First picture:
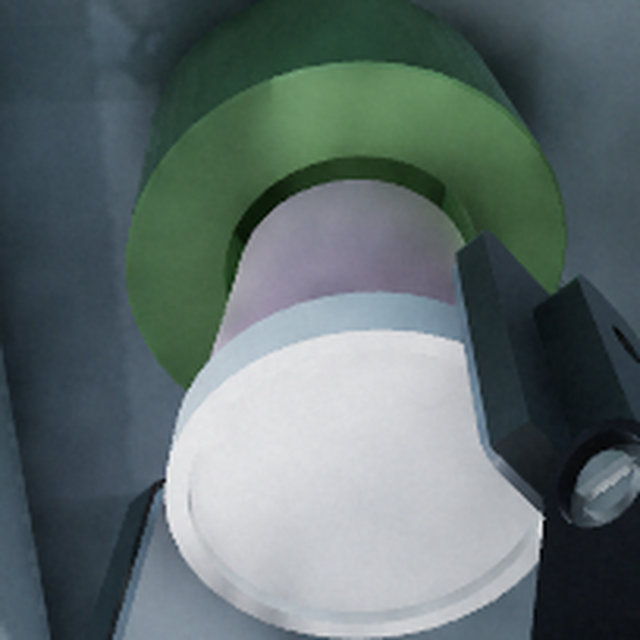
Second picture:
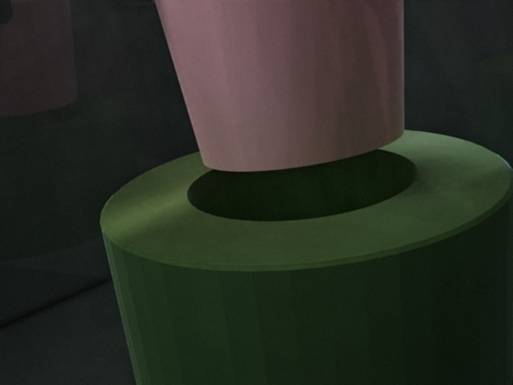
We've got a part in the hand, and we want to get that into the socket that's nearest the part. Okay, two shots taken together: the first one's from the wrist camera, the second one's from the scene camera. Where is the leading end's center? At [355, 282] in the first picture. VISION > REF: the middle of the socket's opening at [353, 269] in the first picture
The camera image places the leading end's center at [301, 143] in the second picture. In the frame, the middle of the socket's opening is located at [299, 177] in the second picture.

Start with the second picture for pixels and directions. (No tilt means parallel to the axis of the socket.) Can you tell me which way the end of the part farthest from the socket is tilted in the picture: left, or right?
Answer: Left

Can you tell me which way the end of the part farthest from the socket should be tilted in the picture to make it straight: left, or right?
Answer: Right

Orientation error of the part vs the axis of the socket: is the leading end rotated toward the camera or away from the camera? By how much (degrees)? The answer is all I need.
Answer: Toward, 4°

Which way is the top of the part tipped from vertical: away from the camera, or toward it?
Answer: away

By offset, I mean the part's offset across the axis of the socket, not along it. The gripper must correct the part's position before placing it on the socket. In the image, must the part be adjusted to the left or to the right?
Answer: To the left

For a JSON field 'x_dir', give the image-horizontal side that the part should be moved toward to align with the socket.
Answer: left

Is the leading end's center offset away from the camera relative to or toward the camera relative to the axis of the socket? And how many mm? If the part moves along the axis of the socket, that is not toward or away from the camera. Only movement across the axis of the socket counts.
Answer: Away, 1.8 mm

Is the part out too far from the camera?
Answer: Yes
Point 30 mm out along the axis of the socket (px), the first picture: [374, 374]
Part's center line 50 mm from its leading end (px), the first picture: [370, 497]
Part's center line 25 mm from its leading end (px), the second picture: [284, 27]
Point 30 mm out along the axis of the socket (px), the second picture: [285, 38]
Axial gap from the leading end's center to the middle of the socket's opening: 7.1 mm
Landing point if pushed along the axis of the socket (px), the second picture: [305, 174]
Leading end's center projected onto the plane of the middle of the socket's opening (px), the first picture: [351, 260]
